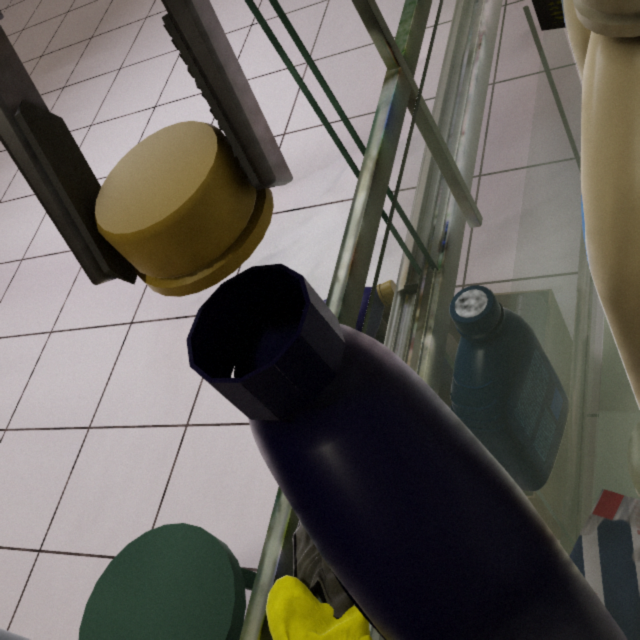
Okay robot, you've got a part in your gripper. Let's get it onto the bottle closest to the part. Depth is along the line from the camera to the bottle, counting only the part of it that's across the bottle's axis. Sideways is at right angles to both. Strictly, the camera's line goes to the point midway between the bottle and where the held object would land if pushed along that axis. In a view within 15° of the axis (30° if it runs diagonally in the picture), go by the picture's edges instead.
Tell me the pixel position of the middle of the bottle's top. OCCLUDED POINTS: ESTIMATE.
[246, 320]
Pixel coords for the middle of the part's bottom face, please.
[205, 232]
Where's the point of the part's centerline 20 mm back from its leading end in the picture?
[165, 186]
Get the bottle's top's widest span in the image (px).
142 px
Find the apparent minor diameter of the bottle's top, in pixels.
93 px
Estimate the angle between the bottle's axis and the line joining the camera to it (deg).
49.2°
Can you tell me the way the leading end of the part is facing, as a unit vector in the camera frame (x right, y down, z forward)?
[0.46, 0.55, 0.70]
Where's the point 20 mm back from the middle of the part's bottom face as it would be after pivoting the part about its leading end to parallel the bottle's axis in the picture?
[164, 186]
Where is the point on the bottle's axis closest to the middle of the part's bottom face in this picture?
[224, 297]
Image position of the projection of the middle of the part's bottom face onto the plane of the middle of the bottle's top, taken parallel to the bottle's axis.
[226, 255]
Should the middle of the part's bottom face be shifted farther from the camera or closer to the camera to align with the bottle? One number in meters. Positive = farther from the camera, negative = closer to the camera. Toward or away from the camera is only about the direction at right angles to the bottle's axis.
-0.028
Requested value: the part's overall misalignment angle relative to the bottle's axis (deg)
0.2°
